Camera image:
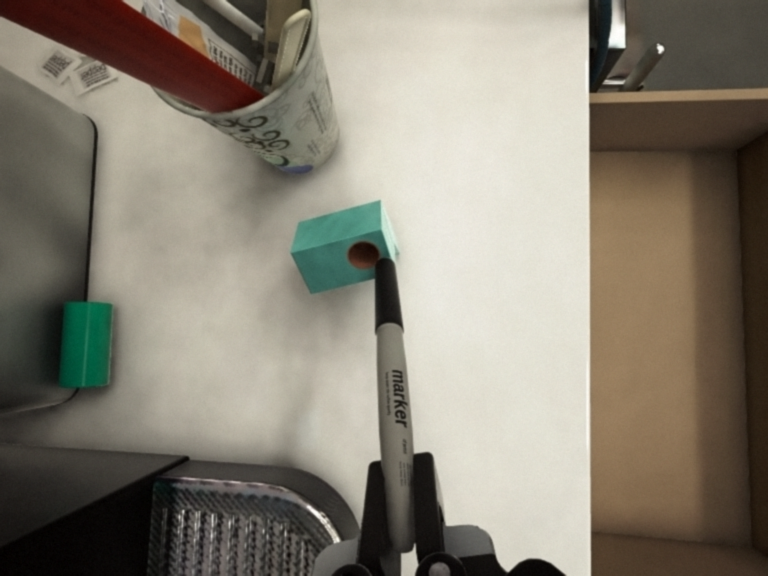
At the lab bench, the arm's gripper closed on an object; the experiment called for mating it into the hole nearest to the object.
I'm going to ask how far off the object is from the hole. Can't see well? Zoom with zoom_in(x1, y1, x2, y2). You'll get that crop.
zoom_in(280, 200, 420, 340)
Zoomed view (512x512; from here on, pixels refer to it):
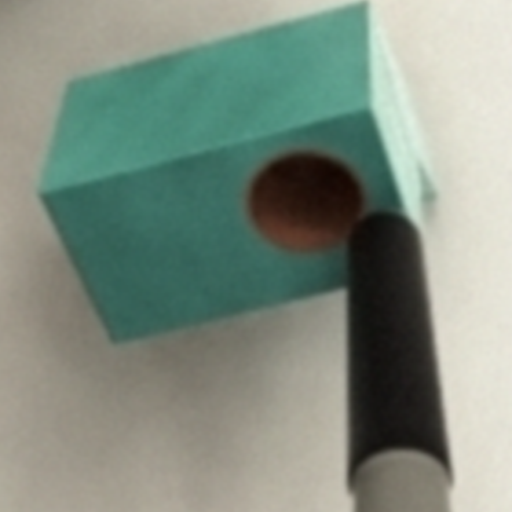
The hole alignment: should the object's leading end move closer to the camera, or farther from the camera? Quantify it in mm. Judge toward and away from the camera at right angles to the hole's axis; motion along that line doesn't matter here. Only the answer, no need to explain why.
4 mm closer
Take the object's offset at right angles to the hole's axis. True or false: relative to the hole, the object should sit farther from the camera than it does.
False
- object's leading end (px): (384, 232)
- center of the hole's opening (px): (306, 202)
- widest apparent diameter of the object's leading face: 69 px
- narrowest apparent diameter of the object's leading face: 56 px
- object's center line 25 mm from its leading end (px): (391, 341)
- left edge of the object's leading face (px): (349, 233)
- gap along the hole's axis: 1 mm
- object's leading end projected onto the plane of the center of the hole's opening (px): (383, 226)
